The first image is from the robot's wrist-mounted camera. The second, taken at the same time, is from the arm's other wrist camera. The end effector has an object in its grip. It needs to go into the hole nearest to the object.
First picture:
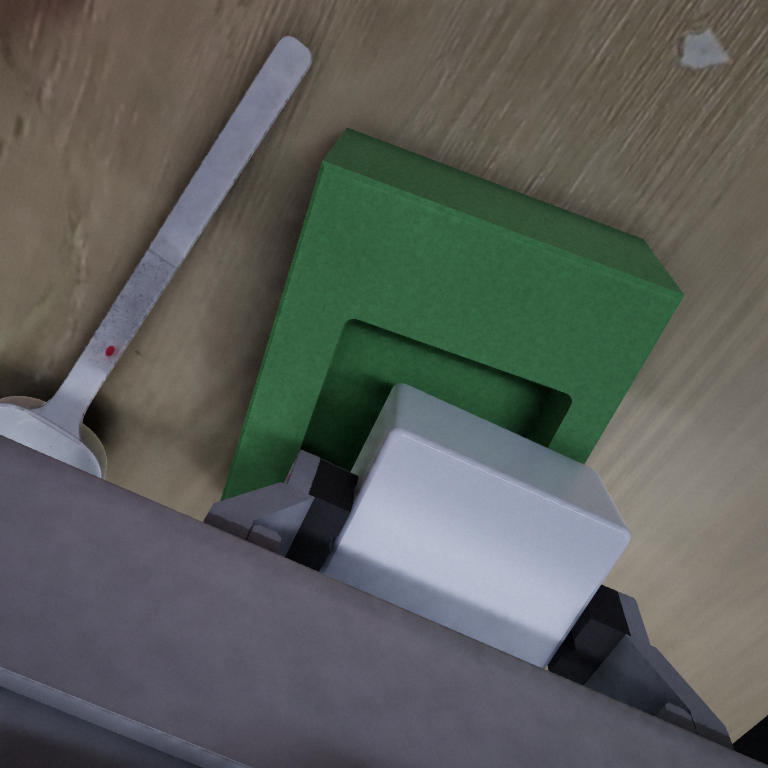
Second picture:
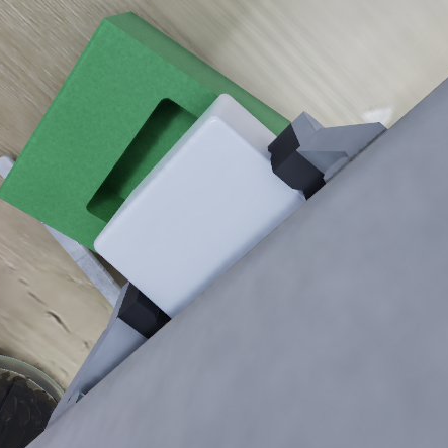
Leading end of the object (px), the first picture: (449, 518)
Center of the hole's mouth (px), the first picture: (420, 451)
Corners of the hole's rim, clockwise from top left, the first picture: (346, 315), (575, 396), (481, 566), (281, 501)
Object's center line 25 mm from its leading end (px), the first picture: (454, 574)
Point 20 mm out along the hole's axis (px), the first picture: (416, 500)
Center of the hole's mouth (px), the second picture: (185, 194)
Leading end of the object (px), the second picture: (231, 197)
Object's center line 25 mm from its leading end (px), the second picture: (224, 242)
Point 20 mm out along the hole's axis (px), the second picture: (181, 231)
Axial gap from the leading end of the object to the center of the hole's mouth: 0.0062 m
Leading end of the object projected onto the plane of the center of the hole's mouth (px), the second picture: (230, 187)
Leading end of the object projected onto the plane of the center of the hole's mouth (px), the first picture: (449, 502)

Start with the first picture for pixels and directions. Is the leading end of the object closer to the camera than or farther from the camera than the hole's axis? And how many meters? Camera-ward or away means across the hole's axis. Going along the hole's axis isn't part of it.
Farther, 0.0153 m

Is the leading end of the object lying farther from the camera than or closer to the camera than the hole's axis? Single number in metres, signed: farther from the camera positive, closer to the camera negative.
+0.0153

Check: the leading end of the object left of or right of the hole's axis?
Right

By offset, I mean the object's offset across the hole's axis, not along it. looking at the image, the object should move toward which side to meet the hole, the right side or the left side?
the left side

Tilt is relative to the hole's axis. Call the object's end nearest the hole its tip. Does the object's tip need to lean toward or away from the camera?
It needs to lean toward the camera.

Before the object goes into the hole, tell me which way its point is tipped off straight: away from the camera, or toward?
Away

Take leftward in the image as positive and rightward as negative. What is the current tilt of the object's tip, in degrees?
2°

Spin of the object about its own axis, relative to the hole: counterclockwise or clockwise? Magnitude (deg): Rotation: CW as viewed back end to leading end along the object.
Clockwise, 5°

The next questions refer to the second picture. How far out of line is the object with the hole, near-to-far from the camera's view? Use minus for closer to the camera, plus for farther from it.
-3.6 mm

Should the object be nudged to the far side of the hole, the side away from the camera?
Yes
